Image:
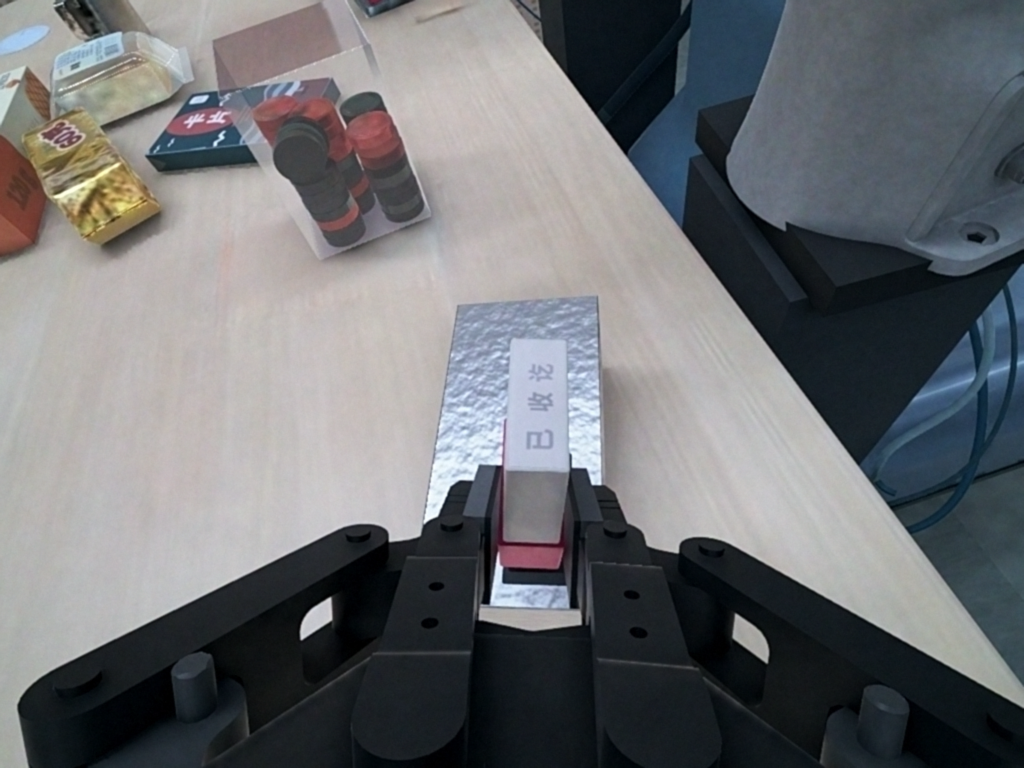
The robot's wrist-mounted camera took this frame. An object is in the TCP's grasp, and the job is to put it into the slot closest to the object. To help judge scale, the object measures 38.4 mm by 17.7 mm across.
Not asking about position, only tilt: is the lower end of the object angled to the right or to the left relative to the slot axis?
left
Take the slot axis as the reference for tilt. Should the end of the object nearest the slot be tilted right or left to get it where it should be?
right
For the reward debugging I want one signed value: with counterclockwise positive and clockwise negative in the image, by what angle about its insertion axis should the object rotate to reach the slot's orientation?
-2°
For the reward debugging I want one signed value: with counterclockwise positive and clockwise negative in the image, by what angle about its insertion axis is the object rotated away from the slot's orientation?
2°
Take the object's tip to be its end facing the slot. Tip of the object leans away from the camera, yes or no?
Yes
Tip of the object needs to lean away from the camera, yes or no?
No
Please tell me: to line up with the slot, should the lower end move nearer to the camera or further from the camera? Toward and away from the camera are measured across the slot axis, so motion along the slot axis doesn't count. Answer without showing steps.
further
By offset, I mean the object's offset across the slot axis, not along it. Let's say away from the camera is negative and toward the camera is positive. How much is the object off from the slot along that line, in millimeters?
+4.9 mm
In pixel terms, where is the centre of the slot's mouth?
(538, 514)
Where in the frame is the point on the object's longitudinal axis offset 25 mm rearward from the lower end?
(532, 474)
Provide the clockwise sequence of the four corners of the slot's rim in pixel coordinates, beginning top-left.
(515, 463), (566, 462), (565, 573), (508, 571)
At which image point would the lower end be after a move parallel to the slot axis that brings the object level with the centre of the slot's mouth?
(539, 528)
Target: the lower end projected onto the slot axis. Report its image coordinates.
(530, 490)
